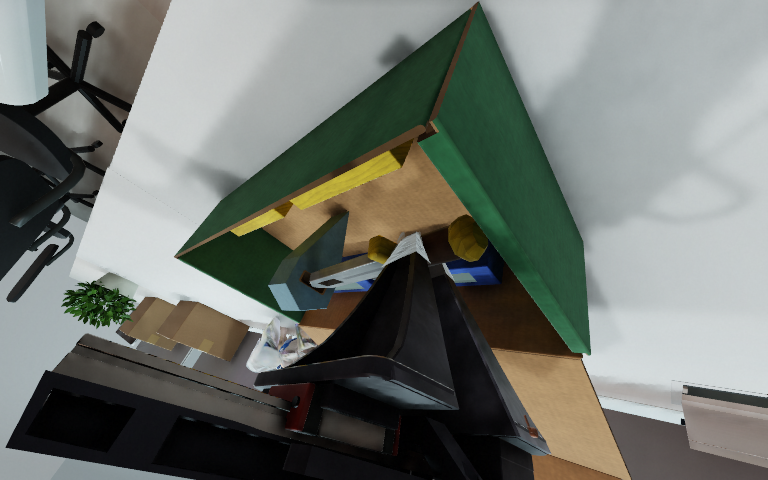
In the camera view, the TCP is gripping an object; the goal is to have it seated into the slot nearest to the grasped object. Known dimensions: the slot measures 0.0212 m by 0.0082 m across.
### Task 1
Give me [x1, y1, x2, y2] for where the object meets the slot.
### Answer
[270, 230, 380, 340]
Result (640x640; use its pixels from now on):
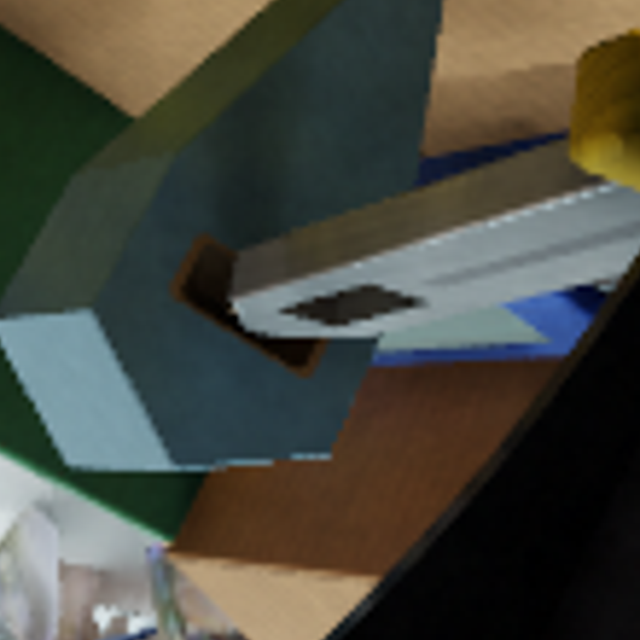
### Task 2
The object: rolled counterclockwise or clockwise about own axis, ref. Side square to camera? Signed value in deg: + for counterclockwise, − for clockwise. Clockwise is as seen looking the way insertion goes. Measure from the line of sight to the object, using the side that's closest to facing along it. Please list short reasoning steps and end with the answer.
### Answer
Across its leading end, its midline runs from (254, 332) to (264, 281)
Square to the camera, that would run from (266, 332) to (252, 280)
So it's rolled about 29° clockwise
Answer: -29
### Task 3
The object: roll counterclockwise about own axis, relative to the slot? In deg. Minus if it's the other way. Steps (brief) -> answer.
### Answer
Across its leading end, its midline runs from (254, 332) to (264, 281)
Matched to the slot, that would run from (248, 330) to (270, 283)
So it's rolled about 14° counterclockwise
Answer: 14
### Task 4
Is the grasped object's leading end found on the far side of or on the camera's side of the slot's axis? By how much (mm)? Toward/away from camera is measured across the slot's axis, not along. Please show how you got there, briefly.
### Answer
Leading end at (259, 306), slot at (255, 307)
Gap along the axis ≈ 1.8 mm
Pushed straight in, it lands at (252, 307)
Its miss has a component of 3.0 px towards the camera
Scale that way ≈ 6.66 px/mm
Offset = 3.0 / 6.66 = 0.5 mm
Answer: Camera's side, 0.5 mm
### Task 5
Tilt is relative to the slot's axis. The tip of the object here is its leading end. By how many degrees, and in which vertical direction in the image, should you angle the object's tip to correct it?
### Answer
6° up
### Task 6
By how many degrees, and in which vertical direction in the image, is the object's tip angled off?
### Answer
6° down
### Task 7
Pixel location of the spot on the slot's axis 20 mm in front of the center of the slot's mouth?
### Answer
(342, 299)
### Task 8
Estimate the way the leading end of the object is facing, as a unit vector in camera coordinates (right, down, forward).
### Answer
[-0.67, 0.25, 0.69]
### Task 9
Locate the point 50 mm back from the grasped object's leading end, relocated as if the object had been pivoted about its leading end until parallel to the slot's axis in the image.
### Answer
(504, 284)
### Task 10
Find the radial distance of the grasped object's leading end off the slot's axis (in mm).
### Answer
0.5 mm
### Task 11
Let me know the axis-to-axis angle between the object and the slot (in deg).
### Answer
6°
